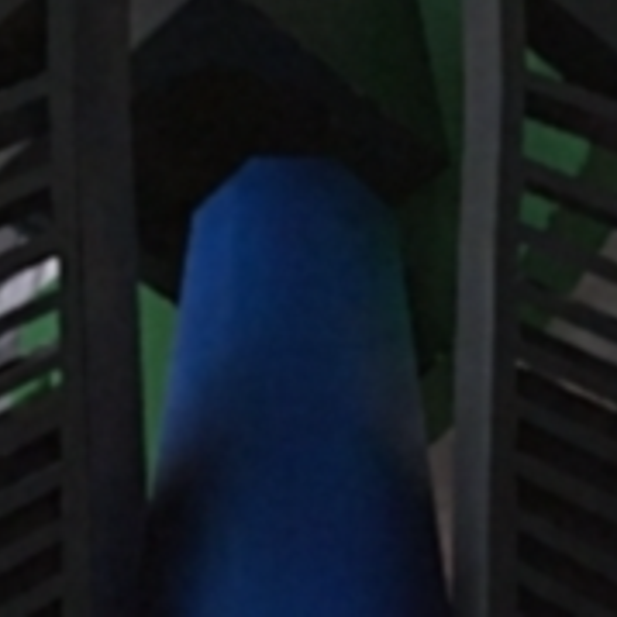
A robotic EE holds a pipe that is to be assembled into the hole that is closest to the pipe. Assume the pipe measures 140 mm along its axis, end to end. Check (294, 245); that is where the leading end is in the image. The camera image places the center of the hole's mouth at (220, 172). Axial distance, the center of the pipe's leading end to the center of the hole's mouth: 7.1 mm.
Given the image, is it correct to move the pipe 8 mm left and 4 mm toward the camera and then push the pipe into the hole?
No. Swing the pipe's rear end 16.1° away from the camera, pivoting on its leading end. Then make that move, and guide it straight in.
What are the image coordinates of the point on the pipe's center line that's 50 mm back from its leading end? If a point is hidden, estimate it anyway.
(292, 550)
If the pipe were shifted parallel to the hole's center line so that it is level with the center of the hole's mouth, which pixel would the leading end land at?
(292, 201)
